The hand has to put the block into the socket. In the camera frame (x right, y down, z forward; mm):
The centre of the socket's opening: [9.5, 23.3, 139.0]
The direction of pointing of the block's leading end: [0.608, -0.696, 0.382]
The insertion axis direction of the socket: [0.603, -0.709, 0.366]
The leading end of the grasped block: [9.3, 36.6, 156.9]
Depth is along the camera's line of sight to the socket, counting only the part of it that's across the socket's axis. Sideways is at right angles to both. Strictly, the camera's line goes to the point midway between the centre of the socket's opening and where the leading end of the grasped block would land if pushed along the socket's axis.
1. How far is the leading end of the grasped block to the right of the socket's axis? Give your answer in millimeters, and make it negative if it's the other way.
4.6
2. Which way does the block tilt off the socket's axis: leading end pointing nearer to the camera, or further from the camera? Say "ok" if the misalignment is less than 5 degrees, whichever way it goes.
ok
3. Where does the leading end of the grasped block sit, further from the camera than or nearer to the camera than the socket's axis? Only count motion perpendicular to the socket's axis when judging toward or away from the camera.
Further
